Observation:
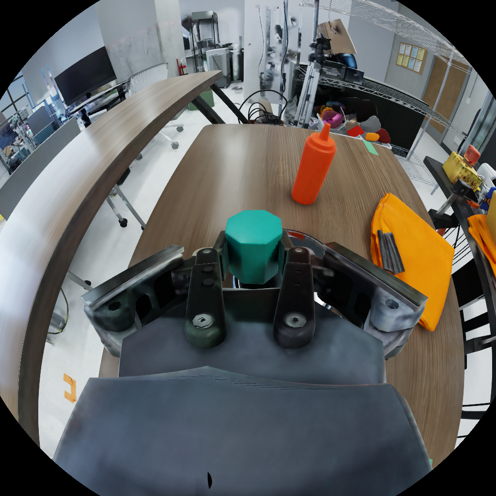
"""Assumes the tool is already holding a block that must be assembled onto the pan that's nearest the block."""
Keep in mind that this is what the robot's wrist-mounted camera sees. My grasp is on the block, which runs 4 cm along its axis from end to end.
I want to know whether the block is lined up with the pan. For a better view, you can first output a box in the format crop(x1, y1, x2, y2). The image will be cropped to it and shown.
crop(130, 140, 390, 400)
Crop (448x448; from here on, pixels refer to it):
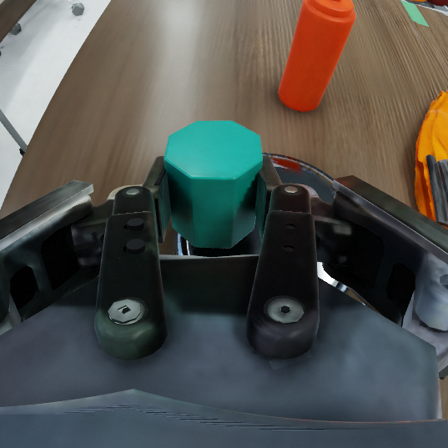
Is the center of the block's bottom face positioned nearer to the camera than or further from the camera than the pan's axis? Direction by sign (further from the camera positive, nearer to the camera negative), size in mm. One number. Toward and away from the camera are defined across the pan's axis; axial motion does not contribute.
-7.8
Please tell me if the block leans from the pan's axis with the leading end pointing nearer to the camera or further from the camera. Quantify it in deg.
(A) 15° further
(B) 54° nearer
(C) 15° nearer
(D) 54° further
C
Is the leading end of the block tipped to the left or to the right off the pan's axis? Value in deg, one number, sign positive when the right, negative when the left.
4
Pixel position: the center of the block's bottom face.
[214, 215]
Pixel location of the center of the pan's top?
[274, 231]
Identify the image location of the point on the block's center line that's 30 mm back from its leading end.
[214, 165]
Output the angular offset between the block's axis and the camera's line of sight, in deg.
42°
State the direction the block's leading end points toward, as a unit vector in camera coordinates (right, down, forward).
[0.02, 0.74, 0.68]
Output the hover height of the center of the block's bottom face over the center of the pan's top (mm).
18.7 mm
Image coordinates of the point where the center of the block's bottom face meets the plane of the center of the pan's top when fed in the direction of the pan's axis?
[213, 232]
